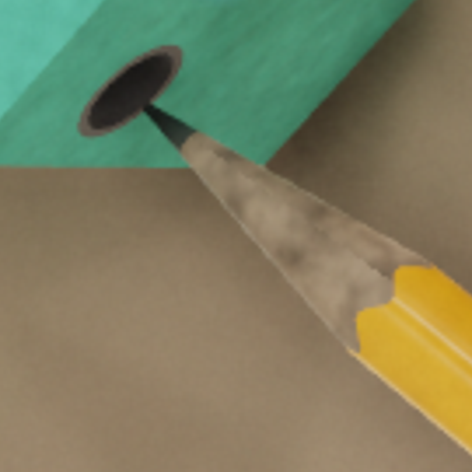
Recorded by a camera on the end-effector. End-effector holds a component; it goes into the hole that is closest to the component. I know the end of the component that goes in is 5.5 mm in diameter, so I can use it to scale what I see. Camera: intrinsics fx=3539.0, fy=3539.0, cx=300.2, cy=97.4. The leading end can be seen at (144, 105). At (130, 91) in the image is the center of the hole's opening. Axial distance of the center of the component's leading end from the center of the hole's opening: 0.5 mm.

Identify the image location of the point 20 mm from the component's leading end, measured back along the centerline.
(393, 310)
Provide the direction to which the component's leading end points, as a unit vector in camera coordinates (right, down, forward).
[-0.73, -0.59, 0.35]
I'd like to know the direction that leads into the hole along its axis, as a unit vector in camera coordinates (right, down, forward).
[-0.62, -0.71, 0.33]
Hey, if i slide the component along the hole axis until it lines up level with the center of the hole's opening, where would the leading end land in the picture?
(139, 99)
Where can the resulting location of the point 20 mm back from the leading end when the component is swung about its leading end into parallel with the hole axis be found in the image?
(355, 352)
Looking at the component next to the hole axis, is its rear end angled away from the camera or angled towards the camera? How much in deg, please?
towards, 2°
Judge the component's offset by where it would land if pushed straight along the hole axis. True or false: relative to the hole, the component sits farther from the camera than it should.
True
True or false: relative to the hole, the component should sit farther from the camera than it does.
False
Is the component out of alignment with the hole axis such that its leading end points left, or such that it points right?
left
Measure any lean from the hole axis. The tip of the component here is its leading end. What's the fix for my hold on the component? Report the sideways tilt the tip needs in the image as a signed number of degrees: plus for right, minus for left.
9°
